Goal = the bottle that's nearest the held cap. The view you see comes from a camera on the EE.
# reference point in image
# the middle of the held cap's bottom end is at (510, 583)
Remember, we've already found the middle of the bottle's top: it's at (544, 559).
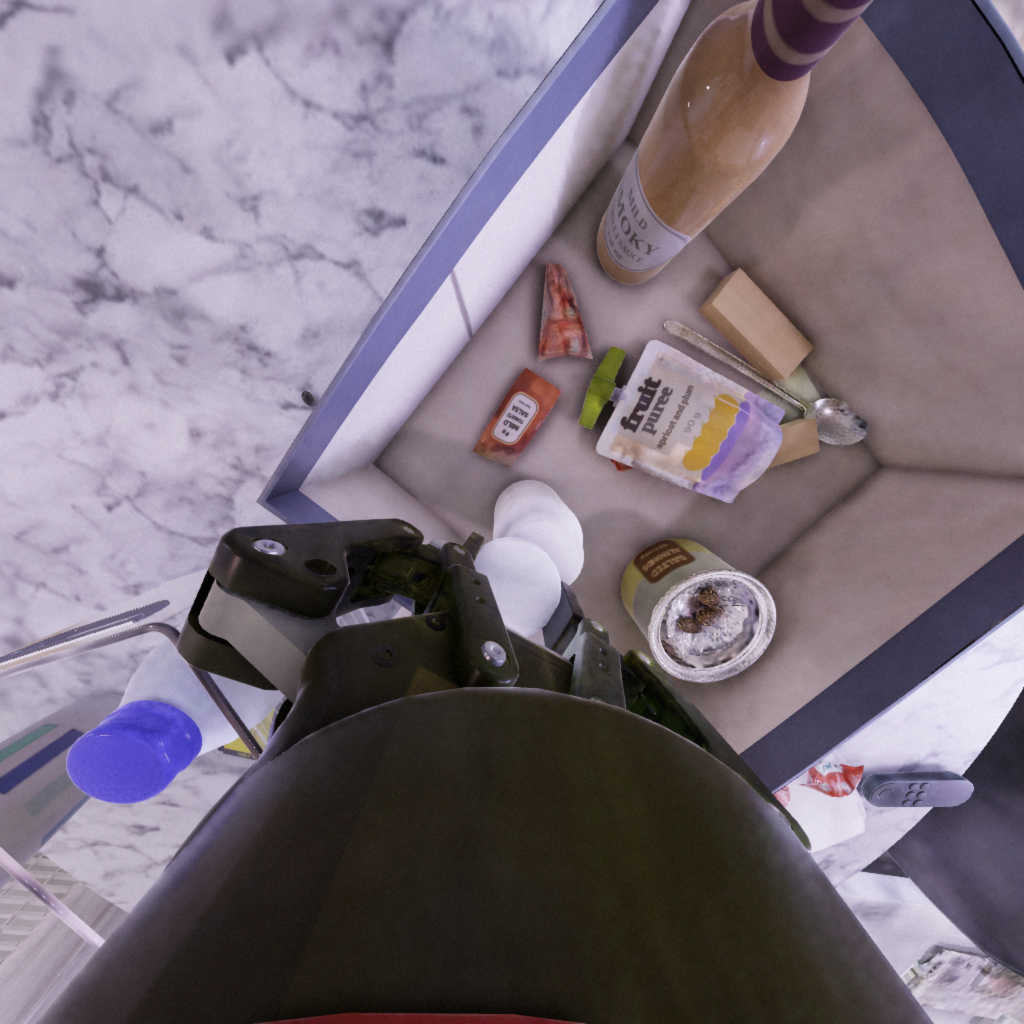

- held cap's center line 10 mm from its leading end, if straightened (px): (511, 593)
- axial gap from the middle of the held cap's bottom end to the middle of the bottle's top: 6.7 mm
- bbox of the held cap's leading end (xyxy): [462, 536, 557, 629]
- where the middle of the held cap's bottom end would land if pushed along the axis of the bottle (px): (509, 577)
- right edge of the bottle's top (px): (583, 551)

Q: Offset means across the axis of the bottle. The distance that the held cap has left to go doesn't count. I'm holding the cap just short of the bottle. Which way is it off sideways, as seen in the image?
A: Left.

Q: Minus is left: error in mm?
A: -19.2 mm
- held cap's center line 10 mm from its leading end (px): (510, 590)
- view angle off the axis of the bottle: 25°

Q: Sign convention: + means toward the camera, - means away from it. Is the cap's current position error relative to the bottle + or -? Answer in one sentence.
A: The error is -.

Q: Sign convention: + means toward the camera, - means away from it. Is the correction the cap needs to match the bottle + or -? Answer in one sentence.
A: The correction is +.

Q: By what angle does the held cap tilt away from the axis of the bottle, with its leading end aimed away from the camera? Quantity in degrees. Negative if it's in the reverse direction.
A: 11

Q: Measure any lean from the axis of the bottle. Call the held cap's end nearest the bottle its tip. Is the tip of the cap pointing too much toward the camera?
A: No
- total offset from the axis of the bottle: 20.1 mm
